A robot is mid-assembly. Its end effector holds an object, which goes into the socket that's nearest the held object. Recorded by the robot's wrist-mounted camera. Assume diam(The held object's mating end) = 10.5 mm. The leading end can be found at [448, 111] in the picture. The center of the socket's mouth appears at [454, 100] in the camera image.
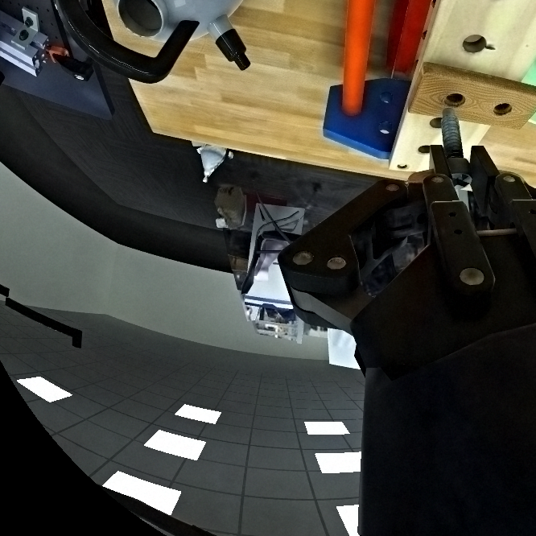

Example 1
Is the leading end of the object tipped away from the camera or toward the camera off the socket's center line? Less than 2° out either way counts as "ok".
away

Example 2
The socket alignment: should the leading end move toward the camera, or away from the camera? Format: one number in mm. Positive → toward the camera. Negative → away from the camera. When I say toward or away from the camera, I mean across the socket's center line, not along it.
2.0

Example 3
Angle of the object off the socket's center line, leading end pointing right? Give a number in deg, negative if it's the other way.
-0.7

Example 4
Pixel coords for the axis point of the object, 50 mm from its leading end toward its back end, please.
[456, 178]

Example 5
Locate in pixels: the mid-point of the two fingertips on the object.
[455, 162]

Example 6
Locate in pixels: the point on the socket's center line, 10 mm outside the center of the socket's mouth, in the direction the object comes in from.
[456, 112]

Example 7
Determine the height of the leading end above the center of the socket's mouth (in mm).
6.9 mm

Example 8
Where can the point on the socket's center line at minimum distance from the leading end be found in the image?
[455, 109]

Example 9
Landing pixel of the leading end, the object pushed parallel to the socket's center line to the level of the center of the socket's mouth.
[447, 103]
